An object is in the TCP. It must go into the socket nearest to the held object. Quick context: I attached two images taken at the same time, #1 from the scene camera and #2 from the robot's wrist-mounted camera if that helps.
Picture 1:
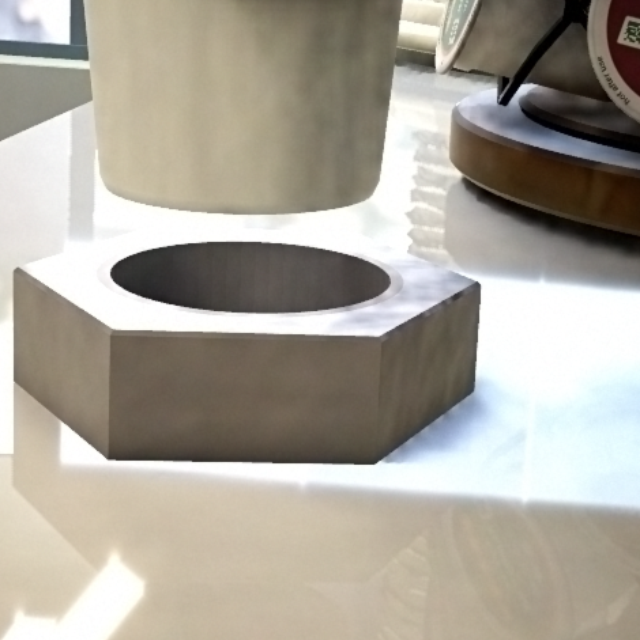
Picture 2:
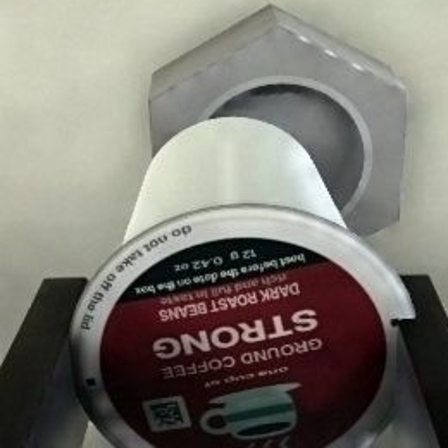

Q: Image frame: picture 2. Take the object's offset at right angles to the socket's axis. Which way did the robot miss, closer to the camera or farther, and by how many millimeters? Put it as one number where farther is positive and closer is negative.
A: -3.2 mm
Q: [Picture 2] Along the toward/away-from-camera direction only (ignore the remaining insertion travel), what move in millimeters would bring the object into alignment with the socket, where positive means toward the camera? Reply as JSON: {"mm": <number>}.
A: {"mm": -3.2}
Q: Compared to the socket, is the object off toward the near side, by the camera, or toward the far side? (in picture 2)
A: Toward the near side, 3.2 mm.
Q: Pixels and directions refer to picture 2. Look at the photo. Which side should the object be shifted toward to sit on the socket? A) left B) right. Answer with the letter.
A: B
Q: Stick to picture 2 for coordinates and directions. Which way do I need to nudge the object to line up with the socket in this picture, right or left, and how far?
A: Right, 11.1 mm
